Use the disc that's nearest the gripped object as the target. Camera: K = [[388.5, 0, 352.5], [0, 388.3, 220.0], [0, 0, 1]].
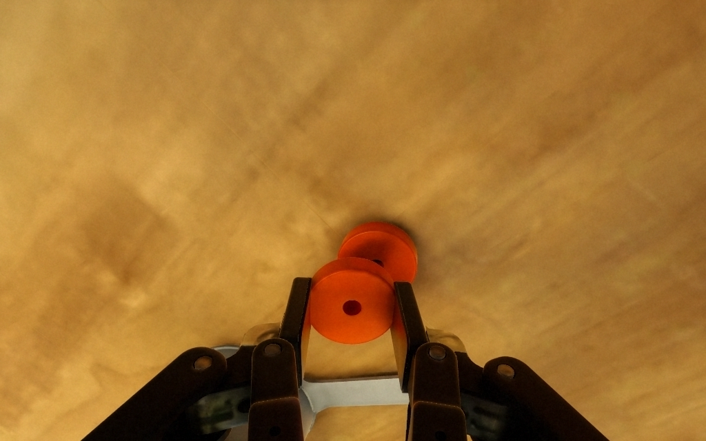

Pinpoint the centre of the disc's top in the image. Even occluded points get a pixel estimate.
[376, 266]
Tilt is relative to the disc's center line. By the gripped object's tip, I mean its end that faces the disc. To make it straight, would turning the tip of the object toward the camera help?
Yes
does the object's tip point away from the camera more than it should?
yes
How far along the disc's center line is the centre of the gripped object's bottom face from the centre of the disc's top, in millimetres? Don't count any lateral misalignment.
18.6 mm
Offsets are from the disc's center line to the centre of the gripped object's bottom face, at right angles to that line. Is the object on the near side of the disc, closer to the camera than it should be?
No
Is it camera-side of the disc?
No.
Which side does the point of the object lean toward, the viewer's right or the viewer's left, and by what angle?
The viewer's left, 10°
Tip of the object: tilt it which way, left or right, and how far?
10° to the right
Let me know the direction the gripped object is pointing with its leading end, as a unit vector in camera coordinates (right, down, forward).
[-0.01, -0.42, 0.91]
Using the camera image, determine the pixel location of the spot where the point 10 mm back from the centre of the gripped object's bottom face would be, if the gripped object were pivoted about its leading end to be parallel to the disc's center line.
[347, 309]
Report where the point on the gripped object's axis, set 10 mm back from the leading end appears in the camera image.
[352, 309]
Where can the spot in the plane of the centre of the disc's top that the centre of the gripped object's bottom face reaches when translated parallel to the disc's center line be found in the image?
[358, 270]
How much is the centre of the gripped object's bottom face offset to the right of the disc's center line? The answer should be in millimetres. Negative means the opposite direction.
-7.3
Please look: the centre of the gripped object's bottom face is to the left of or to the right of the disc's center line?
left
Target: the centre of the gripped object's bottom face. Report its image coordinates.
[351, 294]
